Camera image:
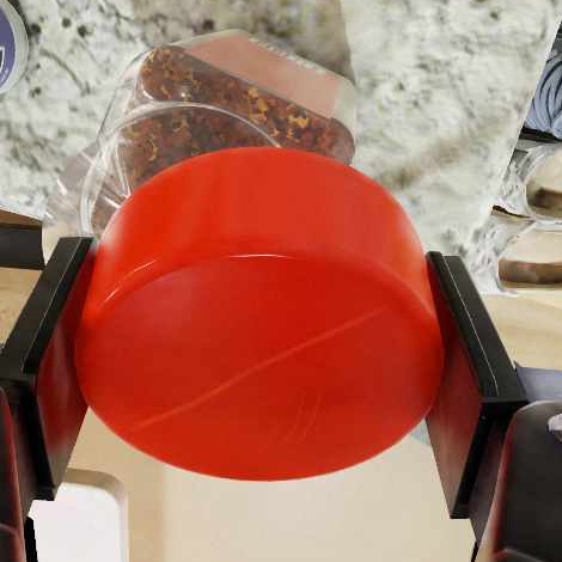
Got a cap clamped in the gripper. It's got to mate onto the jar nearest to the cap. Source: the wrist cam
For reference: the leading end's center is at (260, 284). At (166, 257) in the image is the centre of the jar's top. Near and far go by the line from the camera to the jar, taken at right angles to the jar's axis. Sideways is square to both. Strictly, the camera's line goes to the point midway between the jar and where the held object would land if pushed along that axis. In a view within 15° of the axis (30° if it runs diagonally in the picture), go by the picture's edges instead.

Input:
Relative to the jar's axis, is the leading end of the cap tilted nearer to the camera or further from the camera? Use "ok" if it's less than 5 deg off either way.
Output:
Nearer
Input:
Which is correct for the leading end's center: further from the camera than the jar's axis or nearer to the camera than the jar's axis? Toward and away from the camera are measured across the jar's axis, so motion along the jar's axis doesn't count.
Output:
Nearer
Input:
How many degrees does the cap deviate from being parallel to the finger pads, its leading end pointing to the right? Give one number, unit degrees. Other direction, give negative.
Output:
-1
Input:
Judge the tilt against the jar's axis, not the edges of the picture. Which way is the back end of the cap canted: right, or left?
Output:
It's canted right.
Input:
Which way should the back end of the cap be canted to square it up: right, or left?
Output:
It should be canted left.
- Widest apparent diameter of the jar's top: 264 px
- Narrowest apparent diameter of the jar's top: 237 px
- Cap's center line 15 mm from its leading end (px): (259, 351)
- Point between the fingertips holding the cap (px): (261, 281)
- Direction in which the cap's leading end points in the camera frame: [0.02, -0.66, 0.76]
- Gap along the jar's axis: 11.1 mm
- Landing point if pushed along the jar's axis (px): (267, 261)
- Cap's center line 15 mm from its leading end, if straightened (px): (247, 322)
